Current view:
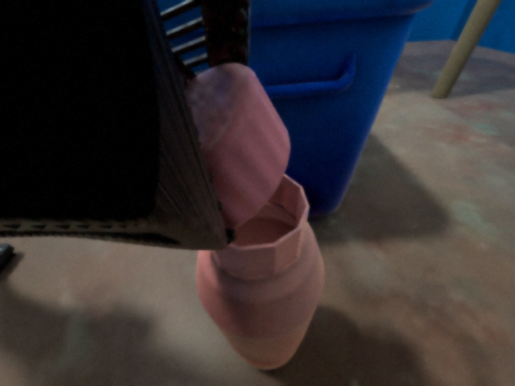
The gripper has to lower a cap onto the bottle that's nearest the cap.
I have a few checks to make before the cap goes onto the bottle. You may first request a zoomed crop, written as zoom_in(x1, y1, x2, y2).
zoom_in(90, 70, 330, 310)
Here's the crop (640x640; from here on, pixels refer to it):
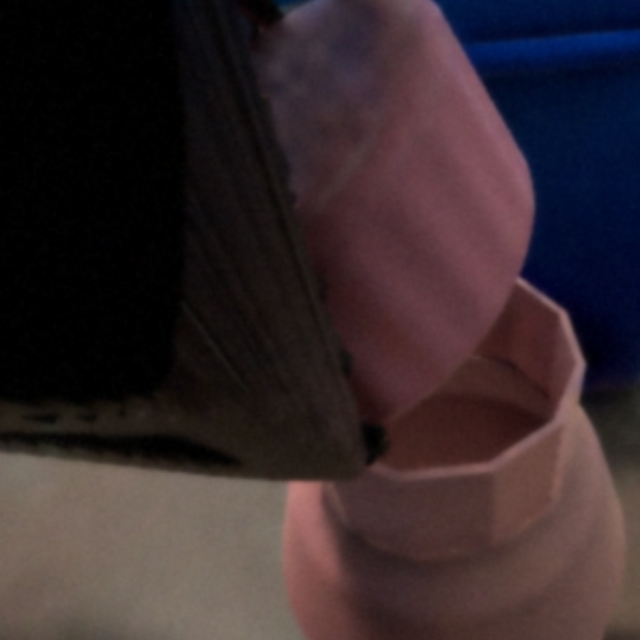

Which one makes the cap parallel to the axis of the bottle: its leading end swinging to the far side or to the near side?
Near side

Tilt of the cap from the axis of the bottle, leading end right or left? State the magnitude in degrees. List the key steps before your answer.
Leading end at (367, 271)
10 mm back along its center line: (321, 229)
If it were straight, that would be at (355, 211)
The difference has a component of 36.8 px left
At about 7.68 px/mm, that's 36.8 / 7.68 = 4.8 mm
Its rear end leans asin(4.8 / 10) = 29° that way, so its leading end points right
Answer: 29° right

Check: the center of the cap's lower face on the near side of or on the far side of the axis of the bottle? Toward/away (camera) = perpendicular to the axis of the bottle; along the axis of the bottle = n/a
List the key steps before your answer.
Leading end at (367, 271), bottle at (433, 350)
Gap along the axis ≈ 15.8 mm
Pushed straight on, it lands at (382, 348)
Its miss has a component of 10.4 px to the far side
Scale that way ≈ 4.33 px/mm
Offset = 10.4 / 4.33 = 2.4 mm
Answer: Far side

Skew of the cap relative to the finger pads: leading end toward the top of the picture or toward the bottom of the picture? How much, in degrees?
0°
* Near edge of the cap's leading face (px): (396, 425)
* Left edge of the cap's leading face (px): (235, 348)
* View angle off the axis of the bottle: 44°
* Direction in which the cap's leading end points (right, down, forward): [0.50, 0.48, 0.72]
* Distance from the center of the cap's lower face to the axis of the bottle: 8.5 mm
